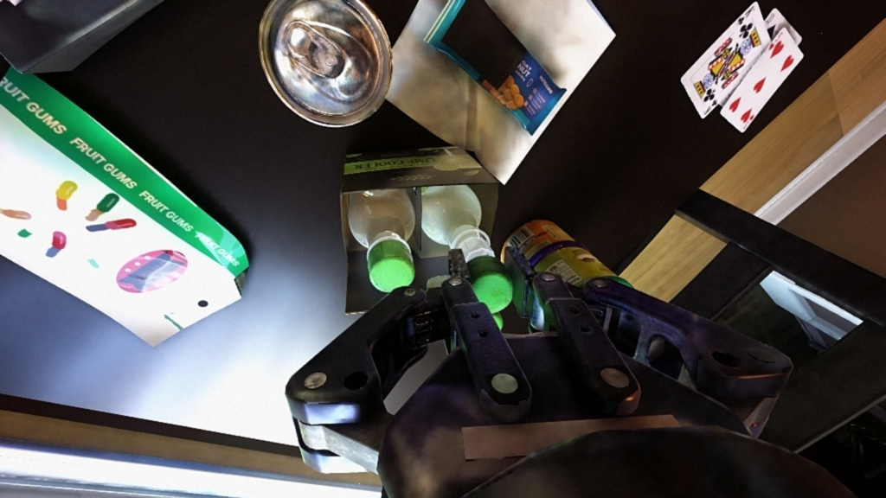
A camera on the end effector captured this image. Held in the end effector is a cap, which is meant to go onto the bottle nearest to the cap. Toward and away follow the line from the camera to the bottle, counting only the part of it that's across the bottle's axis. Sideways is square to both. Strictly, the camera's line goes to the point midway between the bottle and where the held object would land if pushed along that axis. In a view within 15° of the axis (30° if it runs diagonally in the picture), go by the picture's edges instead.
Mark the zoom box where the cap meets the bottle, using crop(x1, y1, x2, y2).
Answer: crop(400, 220, 500, 320)
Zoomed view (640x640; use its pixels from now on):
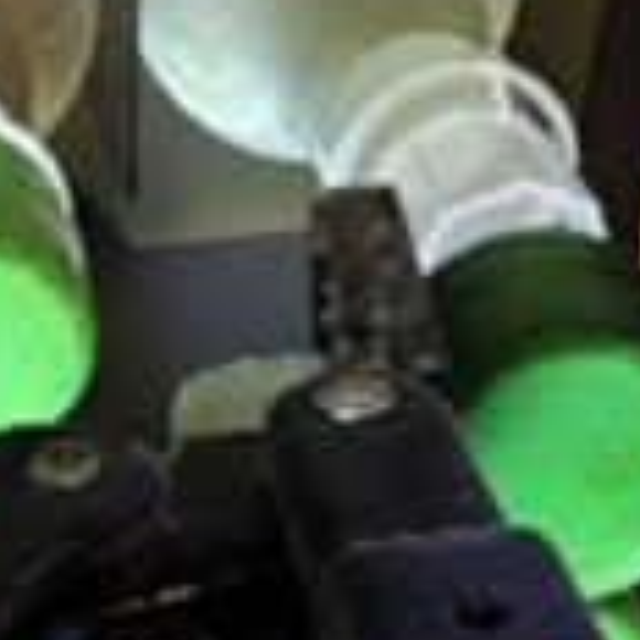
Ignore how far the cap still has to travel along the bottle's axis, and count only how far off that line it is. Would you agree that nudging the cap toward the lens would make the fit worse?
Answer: Yes
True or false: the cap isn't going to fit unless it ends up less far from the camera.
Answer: False
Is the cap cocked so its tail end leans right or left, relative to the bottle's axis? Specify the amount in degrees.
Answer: 5° left
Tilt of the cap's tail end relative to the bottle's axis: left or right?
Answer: Left
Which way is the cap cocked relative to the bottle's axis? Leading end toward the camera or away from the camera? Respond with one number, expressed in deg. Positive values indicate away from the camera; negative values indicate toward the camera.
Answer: 12
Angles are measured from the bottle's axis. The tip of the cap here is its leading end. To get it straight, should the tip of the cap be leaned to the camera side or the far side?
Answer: Lean it 12° to the camera side.
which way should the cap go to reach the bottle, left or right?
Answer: right
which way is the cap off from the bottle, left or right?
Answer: left
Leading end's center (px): (533, 364)
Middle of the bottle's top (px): (509, 275)
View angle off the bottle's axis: 39°
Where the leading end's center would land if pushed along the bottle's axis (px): (471, 258)
